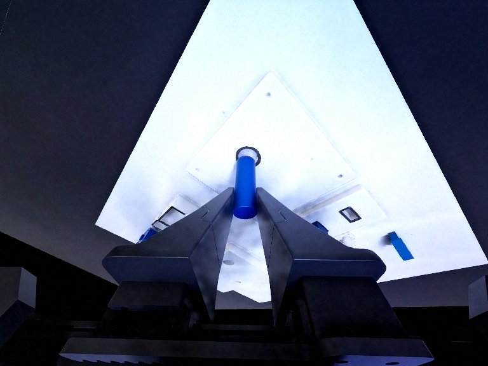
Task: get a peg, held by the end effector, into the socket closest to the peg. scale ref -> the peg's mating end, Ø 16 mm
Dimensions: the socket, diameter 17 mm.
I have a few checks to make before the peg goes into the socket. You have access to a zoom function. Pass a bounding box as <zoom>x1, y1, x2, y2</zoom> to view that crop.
<zoom>170, 130, 270, 230</zoom>
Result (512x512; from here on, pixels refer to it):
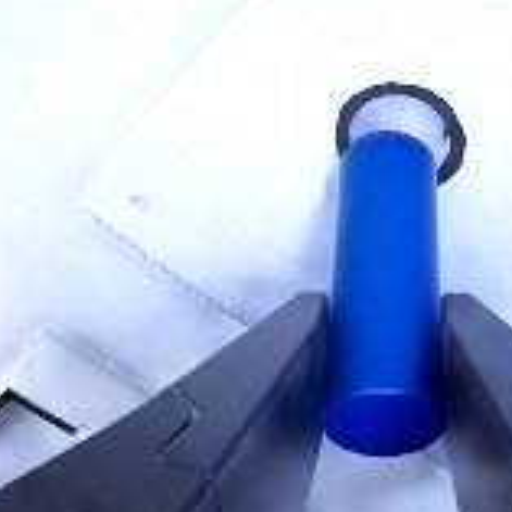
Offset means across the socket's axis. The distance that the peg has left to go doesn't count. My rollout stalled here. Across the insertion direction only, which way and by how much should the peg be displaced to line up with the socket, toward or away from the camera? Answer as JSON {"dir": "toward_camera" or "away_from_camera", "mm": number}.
{"dir": "toward_camera", "mm": 2.2}
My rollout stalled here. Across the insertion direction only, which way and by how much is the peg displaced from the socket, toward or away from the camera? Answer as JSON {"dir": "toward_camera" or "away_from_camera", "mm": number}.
{"dir": "away_from_camera", "mm": 2.2}
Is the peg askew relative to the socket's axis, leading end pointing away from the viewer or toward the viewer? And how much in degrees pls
Toward, 7.0°
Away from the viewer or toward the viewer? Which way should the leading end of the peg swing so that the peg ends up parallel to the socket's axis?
Away
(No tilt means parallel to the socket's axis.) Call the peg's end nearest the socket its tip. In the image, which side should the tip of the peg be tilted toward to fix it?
Right
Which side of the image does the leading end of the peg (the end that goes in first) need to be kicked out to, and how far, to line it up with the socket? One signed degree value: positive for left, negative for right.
-8.5°
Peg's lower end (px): [387, 167]
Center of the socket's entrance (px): [398, 141]
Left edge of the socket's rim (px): [348, 129]
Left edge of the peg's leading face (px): [339, 160]
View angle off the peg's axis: 41.4°
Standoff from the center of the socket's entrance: 5.0 mm
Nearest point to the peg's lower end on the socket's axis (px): [394, 157]
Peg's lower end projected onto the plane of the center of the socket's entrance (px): [391, 151]
